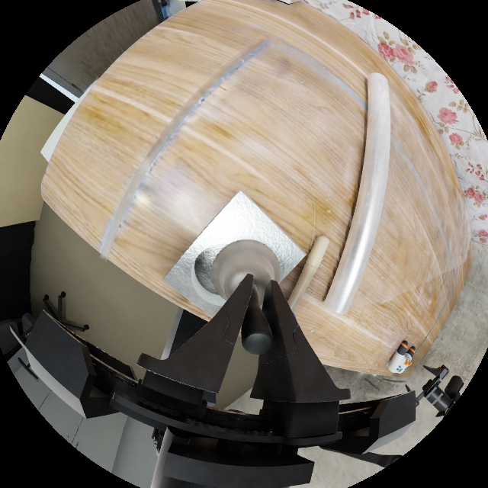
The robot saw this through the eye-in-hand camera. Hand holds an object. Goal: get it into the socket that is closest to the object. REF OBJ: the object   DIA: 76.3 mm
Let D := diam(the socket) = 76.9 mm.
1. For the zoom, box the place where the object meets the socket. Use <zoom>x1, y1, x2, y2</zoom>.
<zoom>150, 170, 360, 380</zoom>
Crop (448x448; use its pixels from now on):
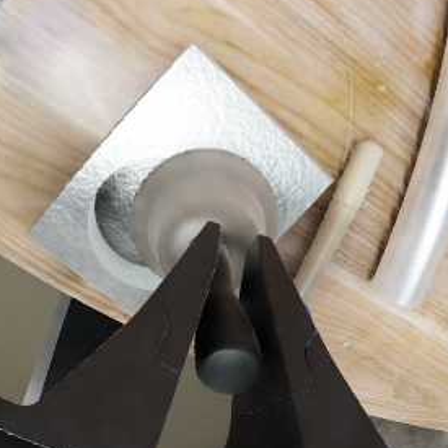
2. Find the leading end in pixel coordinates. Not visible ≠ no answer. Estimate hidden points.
(205, 222)
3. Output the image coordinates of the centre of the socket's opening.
(159, 228)
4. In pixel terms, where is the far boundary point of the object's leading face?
(216, 290)
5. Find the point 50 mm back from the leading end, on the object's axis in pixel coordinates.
(210, 254)
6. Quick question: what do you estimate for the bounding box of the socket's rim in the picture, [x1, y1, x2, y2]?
[87, 157, 231, 290]
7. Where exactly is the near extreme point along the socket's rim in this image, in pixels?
(145, 158)
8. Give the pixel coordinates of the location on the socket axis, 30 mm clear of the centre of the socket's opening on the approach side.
(160, 252)
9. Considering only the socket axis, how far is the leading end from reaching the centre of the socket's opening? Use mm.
8.3 mm
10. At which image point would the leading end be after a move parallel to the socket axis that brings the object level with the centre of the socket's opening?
(203, 216)
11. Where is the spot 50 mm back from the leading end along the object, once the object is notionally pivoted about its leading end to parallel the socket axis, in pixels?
(221, 268)
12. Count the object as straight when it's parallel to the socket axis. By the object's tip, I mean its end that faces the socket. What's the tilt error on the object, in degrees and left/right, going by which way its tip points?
4° right
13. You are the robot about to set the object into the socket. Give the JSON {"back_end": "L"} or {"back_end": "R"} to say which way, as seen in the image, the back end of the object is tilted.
{"back_end": "L"}
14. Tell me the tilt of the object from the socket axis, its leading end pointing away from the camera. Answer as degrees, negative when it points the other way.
8
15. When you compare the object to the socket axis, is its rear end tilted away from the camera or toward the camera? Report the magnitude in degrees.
toward, 8°
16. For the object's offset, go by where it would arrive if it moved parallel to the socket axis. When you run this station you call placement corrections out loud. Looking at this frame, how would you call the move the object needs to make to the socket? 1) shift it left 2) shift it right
1
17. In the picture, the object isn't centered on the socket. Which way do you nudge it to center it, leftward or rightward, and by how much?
Leftward, 23.8 mm
